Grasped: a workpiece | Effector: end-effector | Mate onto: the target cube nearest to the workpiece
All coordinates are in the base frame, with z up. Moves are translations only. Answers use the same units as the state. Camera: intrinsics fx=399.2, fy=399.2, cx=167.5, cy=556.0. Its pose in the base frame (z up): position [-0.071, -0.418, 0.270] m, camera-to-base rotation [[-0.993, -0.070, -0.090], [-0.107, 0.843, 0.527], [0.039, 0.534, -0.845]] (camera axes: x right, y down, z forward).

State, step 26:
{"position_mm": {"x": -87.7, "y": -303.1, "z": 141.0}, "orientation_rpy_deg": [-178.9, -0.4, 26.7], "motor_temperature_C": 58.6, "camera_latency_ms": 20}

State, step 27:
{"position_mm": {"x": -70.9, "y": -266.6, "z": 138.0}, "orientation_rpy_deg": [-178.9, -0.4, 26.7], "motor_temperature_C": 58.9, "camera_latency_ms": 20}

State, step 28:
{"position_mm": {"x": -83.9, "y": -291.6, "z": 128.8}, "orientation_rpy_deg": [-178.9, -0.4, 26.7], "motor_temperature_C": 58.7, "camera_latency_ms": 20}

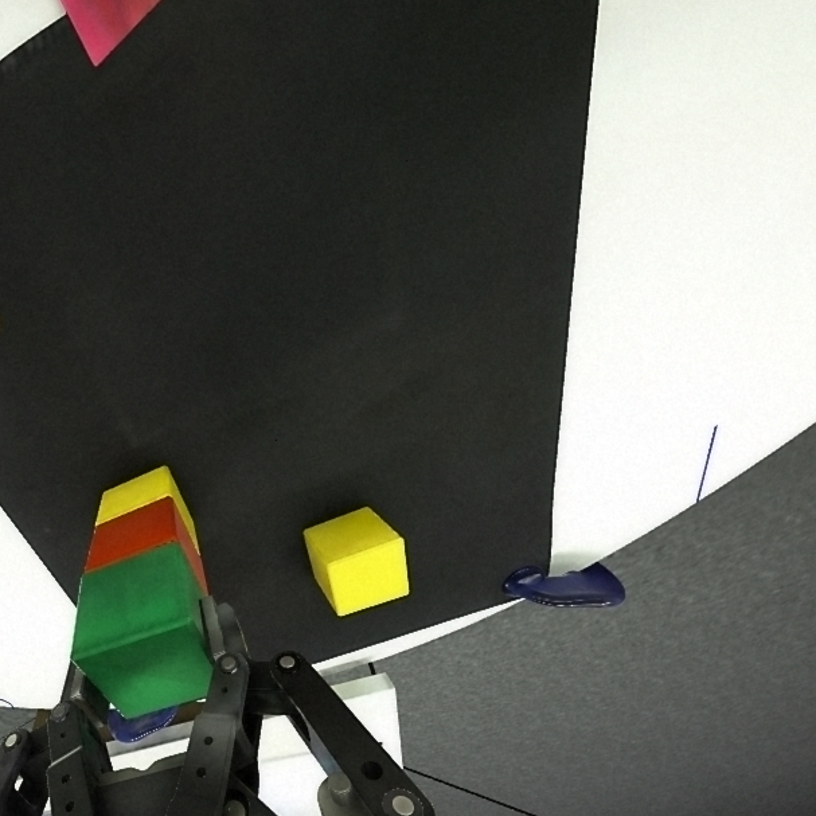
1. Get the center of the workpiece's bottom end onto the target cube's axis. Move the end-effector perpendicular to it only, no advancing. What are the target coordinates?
{"x": -84.2, "y": -288.7, "z": 128.8}
